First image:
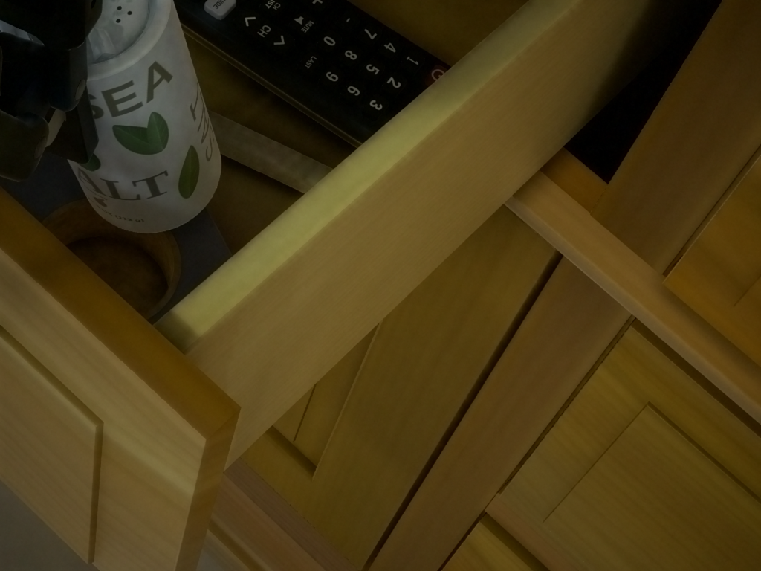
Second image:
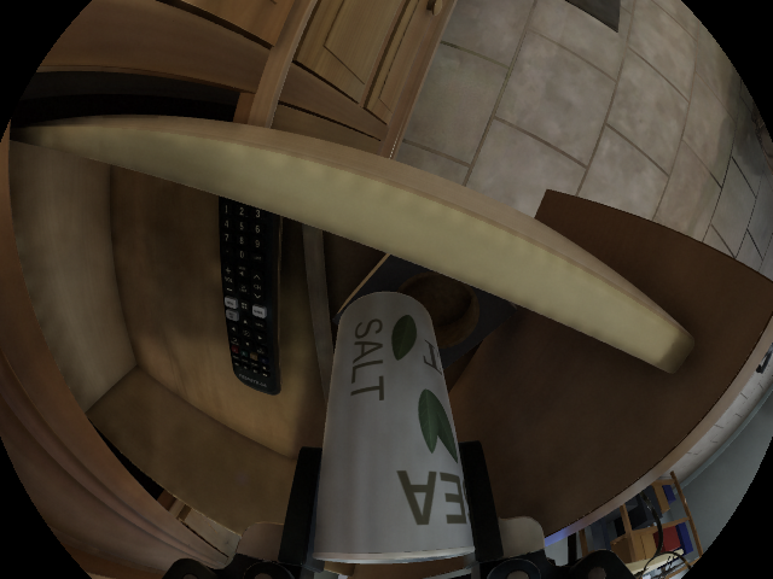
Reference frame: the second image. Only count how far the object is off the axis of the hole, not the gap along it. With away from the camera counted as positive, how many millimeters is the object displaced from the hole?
-0.7 mm
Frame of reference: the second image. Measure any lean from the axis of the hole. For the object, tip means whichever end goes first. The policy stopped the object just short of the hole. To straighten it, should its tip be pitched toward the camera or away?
Its tip should be pitched away from the camera.
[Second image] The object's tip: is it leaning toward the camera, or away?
toward
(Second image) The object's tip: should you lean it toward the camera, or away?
away
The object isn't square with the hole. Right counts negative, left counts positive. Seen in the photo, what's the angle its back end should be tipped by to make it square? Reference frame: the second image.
13°
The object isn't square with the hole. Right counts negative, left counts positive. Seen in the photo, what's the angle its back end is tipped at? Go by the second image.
-13°
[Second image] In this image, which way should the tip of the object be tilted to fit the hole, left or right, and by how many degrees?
Right, 13 degrees
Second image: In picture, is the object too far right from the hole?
No
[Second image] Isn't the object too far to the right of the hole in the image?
No
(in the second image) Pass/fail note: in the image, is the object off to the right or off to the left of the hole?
Off to the left
